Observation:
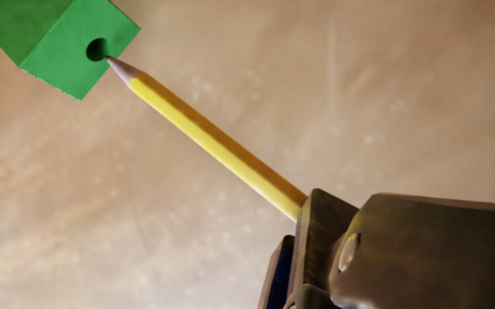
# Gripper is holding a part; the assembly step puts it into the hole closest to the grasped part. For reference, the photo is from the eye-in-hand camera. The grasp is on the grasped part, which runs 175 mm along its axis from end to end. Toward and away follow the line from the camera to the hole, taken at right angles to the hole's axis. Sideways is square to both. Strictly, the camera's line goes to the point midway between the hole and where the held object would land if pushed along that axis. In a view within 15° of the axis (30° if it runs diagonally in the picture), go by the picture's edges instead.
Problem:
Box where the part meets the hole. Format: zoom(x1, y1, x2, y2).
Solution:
zoom(30, 20, 150, 140)
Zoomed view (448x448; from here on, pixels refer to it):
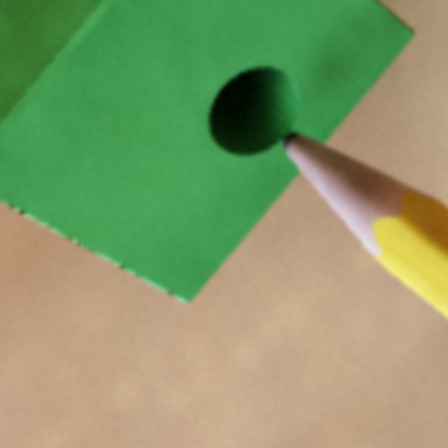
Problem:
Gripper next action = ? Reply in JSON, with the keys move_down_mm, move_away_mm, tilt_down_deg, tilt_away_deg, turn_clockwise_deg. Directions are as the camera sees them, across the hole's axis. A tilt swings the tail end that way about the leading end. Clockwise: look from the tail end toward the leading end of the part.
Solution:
{"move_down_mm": 0.3, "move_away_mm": -2.0, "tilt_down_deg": 4, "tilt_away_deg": 0, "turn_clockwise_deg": 0}
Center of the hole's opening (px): (255, 111)
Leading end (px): (288, 138)
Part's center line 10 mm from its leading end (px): (361, 196)
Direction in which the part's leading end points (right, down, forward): [-0.71, -0.55, 0.44]
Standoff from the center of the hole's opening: 2.7 mm
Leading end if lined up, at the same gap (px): (272, 128)
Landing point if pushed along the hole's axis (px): (271, 121)
